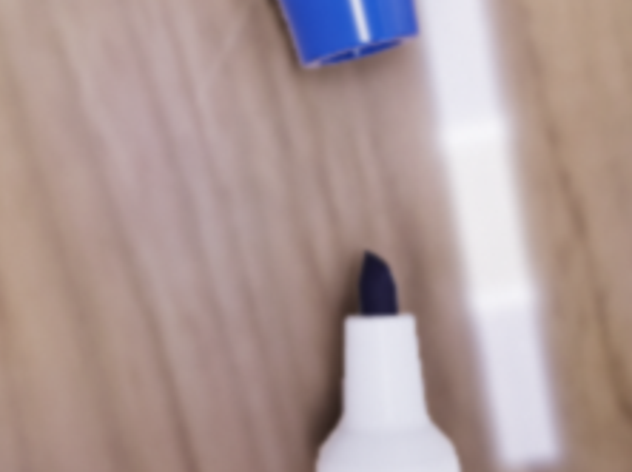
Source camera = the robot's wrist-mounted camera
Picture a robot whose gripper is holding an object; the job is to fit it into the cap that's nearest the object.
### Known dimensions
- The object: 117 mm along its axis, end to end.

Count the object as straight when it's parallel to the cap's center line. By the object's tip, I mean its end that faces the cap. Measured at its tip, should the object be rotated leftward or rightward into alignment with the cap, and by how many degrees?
Leftward, 10°
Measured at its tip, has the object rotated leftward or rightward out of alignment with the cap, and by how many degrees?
Rightward, 10°
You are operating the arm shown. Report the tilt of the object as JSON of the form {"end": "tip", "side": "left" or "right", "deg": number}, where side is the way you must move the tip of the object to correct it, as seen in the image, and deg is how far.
{"end": "tip", "side": "left", "deg": 10}
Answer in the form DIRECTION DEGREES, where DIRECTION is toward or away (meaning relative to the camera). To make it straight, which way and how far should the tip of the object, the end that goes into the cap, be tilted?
toward 13
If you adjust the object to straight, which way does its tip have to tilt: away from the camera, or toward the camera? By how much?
Toward the camera, 13 degrees
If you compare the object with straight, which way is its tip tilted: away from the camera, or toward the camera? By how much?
Away from the camera, 13 degrees
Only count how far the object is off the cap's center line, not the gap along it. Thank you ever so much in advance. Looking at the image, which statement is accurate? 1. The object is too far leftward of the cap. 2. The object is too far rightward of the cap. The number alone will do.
1
